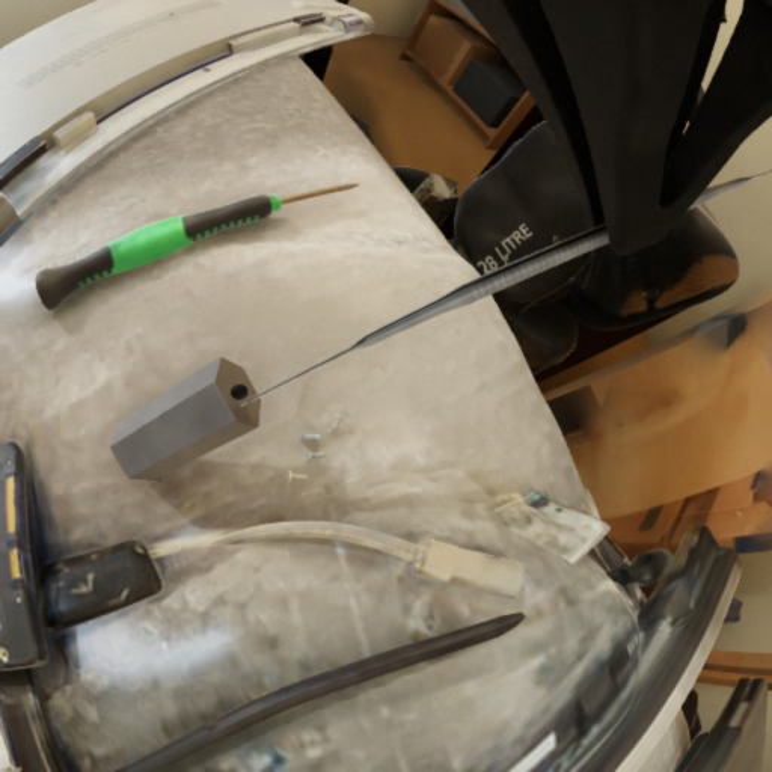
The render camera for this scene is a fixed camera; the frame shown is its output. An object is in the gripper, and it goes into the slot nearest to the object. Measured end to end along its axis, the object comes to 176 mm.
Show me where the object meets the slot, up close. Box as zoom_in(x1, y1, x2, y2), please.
zoom_in(190, 290, 350, 450)
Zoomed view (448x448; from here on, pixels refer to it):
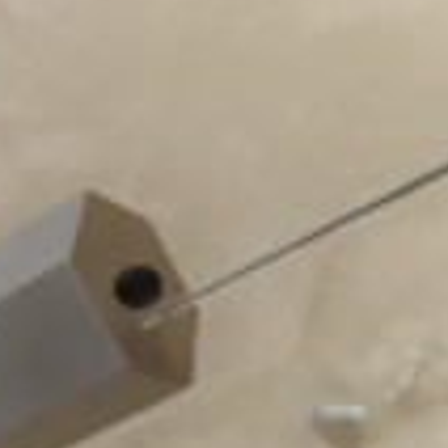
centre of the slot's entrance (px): (139, 286)
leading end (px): (137, 326)
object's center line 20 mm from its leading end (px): (349, 216)
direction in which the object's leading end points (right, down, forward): [-0.90, 0.42, 0.14]

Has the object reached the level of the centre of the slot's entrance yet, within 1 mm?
yes
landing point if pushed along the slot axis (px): (132, 329)

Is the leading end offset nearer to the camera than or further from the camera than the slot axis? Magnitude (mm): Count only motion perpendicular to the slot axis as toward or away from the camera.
nearer, 4.4 mm

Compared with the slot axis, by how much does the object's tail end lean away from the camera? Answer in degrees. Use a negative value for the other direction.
0
